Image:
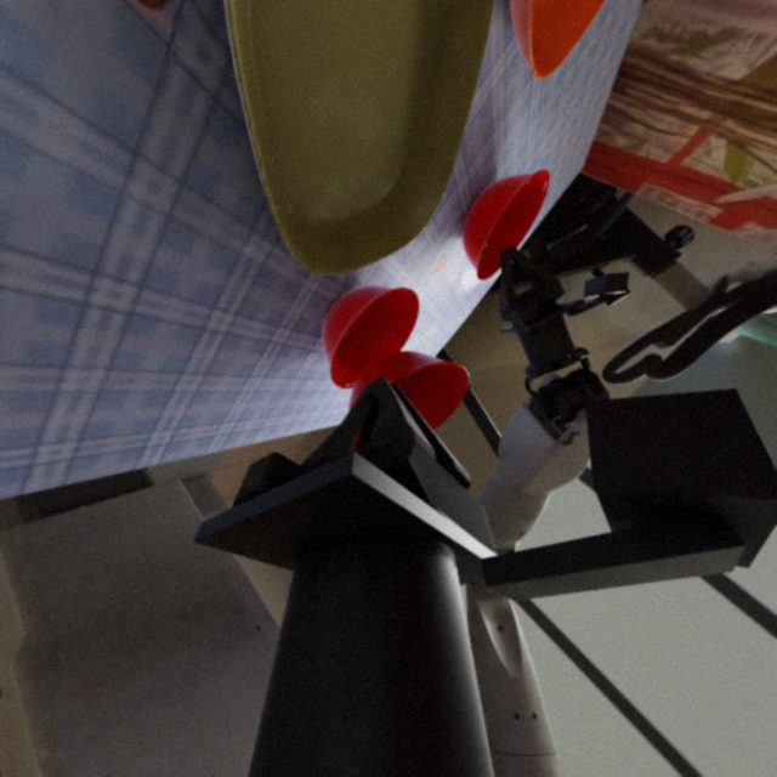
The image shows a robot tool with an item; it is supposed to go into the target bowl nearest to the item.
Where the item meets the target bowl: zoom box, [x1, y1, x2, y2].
[220, 220, 470, 470]
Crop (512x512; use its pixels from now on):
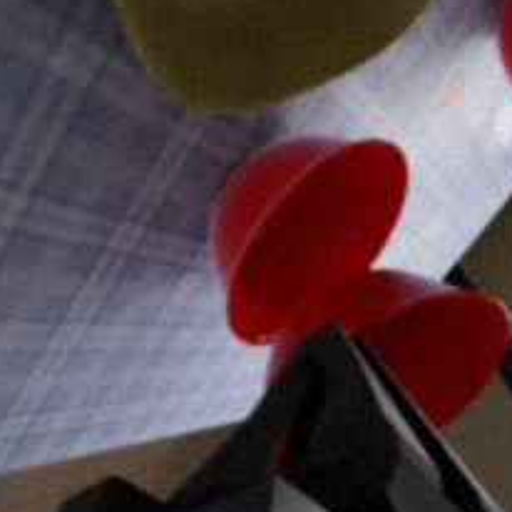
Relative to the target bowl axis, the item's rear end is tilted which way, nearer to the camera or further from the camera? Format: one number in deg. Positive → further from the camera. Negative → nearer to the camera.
-16.7
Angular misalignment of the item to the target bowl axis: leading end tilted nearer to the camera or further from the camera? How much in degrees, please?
16.7° further
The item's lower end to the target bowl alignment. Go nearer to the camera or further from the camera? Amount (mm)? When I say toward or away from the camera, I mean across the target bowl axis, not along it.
Hard to tell from this view: probably between 2.0 mm nearer and 10.0 mm further. I'd look again from closer, or from another side.
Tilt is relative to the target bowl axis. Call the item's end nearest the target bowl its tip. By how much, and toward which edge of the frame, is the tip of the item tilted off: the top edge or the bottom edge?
10.1° toward the top edge
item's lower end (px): (336, 320)
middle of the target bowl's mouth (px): (325, 253)
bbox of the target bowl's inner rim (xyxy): [231, 144, 406, 343]
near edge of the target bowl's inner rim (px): (279, 205)
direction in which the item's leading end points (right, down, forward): [-0.47, -0.69, 0.55]
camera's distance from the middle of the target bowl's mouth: 24.9 cm
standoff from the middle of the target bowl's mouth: 27.2 mm
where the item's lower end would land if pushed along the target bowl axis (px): (295, 283)
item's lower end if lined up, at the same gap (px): (367, 289)
